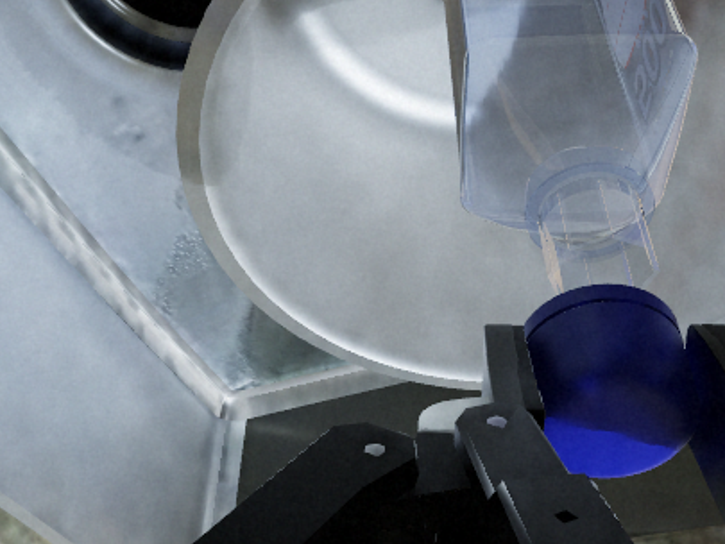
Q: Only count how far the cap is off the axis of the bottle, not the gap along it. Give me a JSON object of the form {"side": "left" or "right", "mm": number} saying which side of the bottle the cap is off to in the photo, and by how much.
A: {"side": "left", "mm": 4.5}
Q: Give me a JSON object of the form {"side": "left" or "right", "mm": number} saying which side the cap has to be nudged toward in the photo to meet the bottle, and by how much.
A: {"side": "right", "mm": 4.5}
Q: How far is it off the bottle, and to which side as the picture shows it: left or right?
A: 4.5 mm to the left
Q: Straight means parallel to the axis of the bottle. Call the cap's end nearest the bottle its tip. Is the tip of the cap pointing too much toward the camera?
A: No
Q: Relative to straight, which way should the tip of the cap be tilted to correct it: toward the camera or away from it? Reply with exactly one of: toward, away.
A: toward
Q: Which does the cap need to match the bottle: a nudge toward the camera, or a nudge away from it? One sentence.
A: It needs a nudge away from the camera.
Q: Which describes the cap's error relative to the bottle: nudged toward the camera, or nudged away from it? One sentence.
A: It's nudged toward the camera.
